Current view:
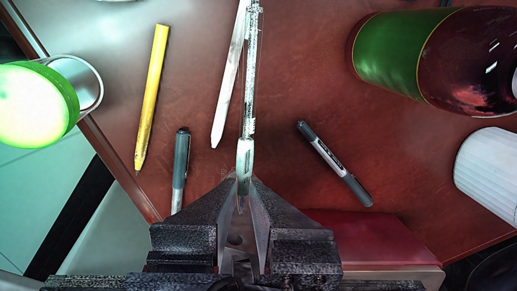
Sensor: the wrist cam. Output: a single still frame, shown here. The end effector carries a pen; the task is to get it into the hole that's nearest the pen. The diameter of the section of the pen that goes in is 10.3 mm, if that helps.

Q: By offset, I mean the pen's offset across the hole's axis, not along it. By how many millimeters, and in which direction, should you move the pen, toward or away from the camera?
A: 2.6 mm toward the camera
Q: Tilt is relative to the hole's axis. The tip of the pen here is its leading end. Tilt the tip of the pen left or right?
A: Left
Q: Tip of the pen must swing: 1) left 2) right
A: 1
